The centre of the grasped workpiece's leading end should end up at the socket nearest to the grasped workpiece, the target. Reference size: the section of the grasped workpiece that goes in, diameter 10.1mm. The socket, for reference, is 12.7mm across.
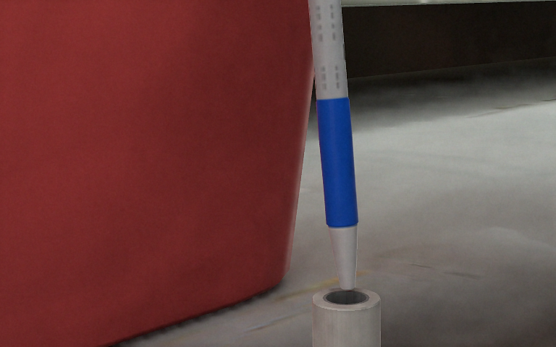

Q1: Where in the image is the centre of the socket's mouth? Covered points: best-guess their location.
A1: [346, 297]
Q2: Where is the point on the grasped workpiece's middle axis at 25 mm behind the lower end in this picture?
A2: [341, 211]
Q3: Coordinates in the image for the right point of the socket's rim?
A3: [366, 297]
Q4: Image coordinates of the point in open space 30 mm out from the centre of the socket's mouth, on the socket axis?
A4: [345, 205]
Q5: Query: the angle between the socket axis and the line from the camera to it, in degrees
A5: 72
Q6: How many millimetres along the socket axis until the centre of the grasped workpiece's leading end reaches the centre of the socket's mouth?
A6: 3.3 mm
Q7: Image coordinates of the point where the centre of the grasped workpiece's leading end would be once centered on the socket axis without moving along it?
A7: [346, 287]
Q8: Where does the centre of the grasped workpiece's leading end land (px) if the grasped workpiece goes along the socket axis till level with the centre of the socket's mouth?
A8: [348, 299]
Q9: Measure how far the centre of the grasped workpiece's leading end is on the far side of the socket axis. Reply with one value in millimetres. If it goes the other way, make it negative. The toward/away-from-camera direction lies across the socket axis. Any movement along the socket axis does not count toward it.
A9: -1.9
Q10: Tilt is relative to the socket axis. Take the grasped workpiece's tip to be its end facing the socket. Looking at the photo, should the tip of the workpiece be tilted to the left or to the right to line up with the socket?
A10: To the left.
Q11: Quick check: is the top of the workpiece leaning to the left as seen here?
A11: Yes.
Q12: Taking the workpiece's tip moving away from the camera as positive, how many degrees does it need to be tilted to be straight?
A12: 4°
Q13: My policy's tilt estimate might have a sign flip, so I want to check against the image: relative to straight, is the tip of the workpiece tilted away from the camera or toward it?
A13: The tip is tilted toward the camera.
